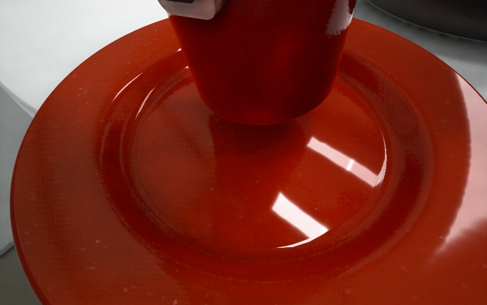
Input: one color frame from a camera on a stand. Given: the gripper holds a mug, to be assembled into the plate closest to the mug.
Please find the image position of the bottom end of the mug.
[264, 77]
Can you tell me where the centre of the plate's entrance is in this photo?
[259, 98]
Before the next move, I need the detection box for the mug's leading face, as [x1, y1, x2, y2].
[200, 40, 333, 126]
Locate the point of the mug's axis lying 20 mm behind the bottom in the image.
[262, 45]
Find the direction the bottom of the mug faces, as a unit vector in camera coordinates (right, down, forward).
[0.13, 0.58, 0.80]
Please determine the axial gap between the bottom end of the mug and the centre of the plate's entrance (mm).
6.6 mm
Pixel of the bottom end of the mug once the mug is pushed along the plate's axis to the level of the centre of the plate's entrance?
[264, 86]
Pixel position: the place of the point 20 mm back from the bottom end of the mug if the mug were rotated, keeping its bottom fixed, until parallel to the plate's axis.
[266, 45]
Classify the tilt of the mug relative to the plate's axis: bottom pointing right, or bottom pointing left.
right
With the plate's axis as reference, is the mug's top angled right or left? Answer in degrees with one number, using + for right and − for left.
-6
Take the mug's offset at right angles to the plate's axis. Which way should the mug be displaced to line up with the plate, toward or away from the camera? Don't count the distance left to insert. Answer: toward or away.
toward
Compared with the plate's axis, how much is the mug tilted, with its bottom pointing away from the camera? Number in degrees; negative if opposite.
+2
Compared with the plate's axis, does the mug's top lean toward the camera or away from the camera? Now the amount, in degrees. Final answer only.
toward, 2°
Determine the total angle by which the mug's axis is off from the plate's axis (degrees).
6°
